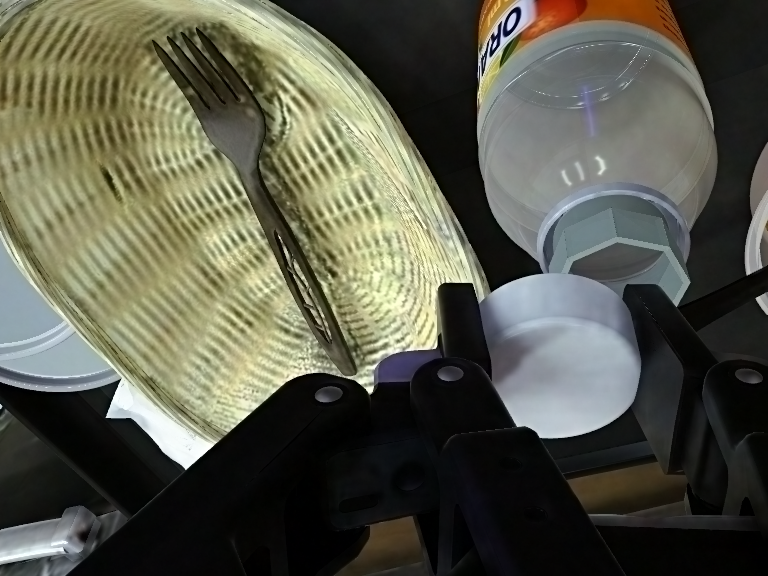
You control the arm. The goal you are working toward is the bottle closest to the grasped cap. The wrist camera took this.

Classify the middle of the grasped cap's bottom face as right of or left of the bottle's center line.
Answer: left
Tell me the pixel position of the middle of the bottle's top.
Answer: [620, 290]
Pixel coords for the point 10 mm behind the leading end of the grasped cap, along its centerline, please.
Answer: [552, 371]
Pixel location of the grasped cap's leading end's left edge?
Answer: [466, 347]
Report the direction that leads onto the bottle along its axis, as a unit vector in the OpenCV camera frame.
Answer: [0.08, -0.65, 0.75]
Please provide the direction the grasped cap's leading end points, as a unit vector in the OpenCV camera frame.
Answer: [0.07, -0.65, 0.76]
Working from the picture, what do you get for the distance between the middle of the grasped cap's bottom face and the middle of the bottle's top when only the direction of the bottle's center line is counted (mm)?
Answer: 12.4 mm
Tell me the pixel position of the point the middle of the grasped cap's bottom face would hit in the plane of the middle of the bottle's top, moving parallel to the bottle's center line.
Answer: [544, 296]
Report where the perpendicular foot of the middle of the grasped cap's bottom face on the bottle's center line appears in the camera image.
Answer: [628, 330]
